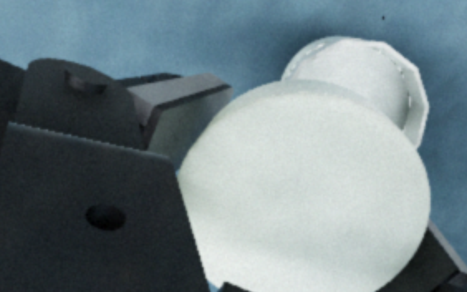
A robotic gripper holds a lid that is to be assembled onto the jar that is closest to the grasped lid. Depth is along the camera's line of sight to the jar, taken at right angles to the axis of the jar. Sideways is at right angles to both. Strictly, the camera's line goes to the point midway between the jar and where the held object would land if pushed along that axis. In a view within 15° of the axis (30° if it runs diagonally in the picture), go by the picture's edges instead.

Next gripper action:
Shift the lid 20.8 mm right. Then push it straight on.
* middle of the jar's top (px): (352, 123)
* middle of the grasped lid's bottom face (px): (300, 189)
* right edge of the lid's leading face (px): (403, 151)
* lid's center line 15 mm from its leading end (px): (302, 222)
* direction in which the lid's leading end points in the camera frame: [-0.02, -0.47, 0.88]
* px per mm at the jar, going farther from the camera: 2.8
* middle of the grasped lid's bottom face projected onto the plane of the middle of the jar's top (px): (295, 145)
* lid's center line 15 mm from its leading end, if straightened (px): (303, 221)
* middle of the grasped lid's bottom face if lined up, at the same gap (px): (378, 160)
